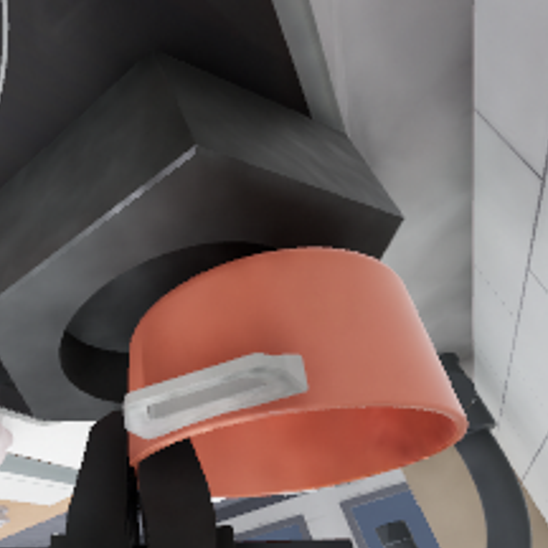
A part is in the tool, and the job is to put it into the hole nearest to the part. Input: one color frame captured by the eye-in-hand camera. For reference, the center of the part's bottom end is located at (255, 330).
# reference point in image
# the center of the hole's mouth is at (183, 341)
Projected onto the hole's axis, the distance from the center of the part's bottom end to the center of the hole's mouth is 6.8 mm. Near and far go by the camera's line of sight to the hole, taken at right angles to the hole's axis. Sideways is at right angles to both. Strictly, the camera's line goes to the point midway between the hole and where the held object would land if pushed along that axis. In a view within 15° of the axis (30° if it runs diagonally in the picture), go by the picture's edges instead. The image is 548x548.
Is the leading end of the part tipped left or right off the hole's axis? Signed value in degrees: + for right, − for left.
9.1
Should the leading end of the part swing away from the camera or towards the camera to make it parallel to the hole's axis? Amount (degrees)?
Away, 1.3 degrees
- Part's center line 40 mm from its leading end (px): (280, 454)
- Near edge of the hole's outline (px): (143, 262)
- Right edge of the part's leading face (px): (394, 297)
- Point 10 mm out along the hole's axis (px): (191, 366)
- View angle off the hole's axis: 57.4 degrees
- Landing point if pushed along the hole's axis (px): (248, 313)
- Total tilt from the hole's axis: 9.2 degrees
